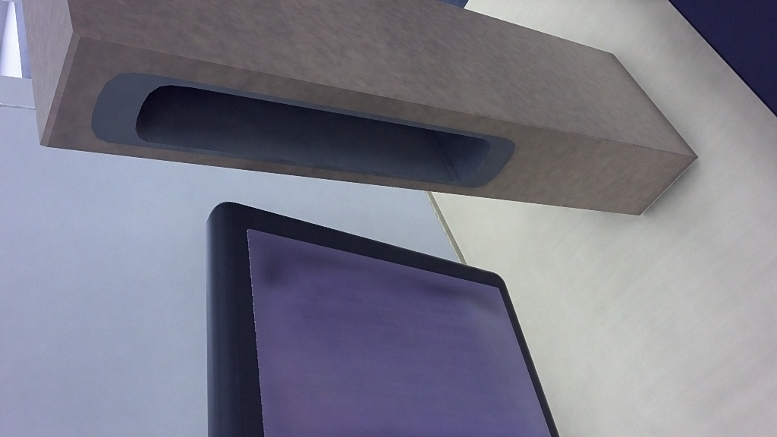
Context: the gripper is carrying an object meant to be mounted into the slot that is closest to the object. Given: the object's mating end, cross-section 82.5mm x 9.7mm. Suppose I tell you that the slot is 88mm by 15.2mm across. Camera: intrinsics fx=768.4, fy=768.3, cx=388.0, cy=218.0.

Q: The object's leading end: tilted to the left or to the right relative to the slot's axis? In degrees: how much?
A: 9° right
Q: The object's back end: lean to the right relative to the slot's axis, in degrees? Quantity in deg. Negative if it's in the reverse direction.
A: -9
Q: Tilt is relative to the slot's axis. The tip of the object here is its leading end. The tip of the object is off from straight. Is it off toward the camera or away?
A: away
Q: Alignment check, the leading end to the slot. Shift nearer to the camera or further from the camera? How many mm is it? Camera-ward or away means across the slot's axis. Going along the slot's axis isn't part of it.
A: 29.5 mm nearer
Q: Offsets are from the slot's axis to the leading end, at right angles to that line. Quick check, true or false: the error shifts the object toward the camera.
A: False
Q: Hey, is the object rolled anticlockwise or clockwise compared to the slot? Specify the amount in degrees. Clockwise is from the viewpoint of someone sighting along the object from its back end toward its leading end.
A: 2° clockwise
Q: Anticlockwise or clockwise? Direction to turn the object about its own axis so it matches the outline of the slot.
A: anticlockwise
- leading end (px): (366, 246)
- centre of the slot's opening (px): (336, 140)
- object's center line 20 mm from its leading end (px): (380, 310)
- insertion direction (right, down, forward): [-0.35, -0.74, 0.57]
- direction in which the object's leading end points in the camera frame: [-0.17, -0.72, 0.68]
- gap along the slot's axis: 9.7 mm
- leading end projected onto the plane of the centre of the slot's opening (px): (354, 217)
